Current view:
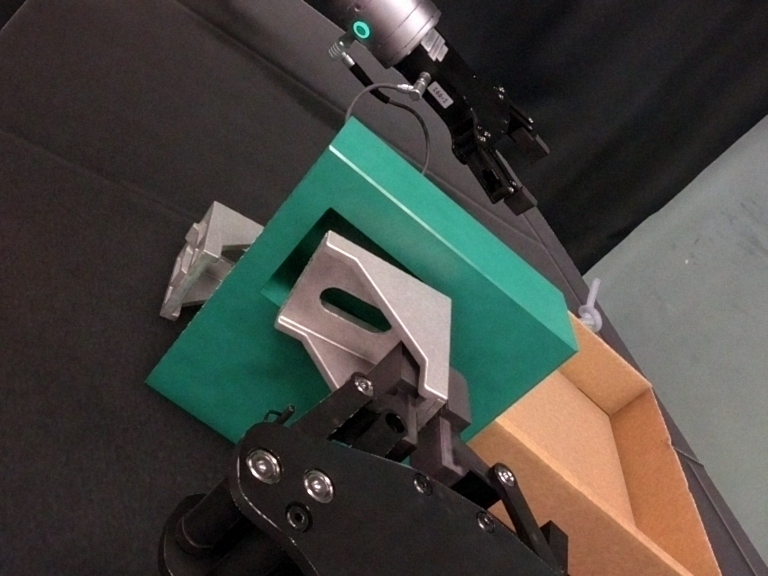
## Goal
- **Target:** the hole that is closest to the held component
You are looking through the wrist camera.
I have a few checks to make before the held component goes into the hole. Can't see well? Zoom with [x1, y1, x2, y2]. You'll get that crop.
[220, 70, 630, 480]
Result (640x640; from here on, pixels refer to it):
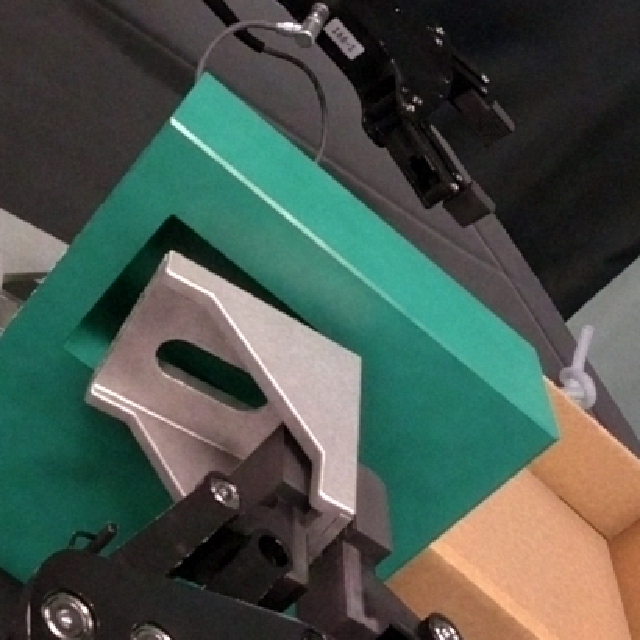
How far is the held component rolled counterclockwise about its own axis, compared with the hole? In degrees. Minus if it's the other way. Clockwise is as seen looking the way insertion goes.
+8.5
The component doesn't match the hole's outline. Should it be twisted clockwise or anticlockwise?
clockwise
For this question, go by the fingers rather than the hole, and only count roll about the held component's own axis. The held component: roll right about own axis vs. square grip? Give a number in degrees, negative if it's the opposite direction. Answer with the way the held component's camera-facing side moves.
-8.4
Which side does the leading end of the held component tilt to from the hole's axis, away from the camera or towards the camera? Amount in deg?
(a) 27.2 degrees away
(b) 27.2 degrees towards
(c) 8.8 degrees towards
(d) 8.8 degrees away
c
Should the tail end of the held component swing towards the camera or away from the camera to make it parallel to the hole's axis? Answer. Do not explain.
Towards
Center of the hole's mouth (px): (204, 351)
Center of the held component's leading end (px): (227, 361)
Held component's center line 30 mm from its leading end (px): (200, 474)
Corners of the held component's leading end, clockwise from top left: (150, 302), (320, 391), (298, 417), (132, 331)
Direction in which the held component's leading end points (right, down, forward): [0.12, -0.59, 0.80]
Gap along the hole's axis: 3 mm
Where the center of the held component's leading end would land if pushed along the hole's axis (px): (229, 353)
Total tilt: 9.1 degrees
